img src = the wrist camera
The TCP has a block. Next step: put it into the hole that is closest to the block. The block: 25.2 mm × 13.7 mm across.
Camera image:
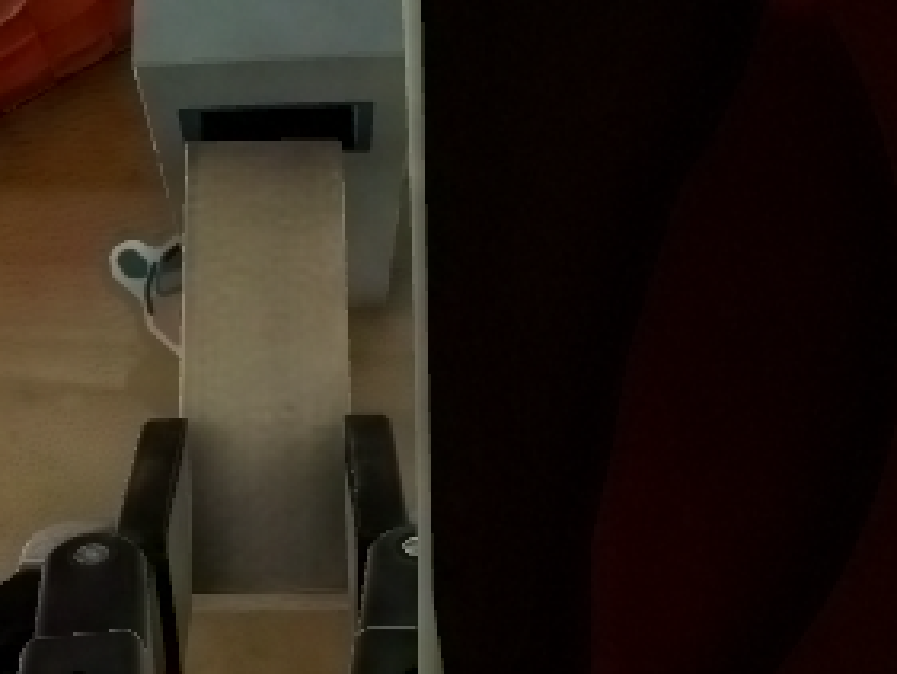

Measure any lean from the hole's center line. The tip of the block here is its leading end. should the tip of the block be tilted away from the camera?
no
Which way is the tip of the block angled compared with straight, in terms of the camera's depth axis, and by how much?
Away from the camera, 4°
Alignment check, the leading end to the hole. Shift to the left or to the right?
right
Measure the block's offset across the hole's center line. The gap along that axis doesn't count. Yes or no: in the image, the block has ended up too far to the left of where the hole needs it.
Yes
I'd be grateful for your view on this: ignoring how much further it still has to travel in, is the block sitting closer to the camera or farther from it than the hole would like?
farther
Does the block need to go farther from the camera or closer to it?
Closer to the camera, by 6.1 mm.
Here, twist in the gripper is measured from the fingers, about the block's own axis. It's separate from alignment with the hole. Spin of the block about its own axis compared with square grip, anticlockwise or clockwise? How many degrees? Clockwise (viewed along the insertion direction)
clockwise, 1°
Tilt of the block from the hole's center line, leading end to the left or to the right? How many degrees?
right, 1°
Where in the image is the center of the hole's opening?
[277, 130]
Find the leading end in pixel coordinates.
[264, 160]
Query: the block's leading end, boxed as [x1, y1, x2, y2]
[186, 138, 341, 182]
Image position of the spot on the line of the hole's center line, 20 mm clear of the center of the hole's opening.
[280, 241]
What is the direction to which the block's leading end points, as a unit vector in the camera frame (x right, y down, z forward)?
[-0.01, -0.95, 0.30]
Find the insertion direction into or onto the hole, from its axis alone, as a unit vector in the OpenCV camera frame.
[-0.03, -0.97, 0.23]
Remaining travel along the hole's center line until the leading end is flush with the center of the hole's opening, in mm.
2.3 mm
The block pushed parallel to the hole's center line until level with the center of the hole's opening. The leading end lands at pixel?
[264, 148]
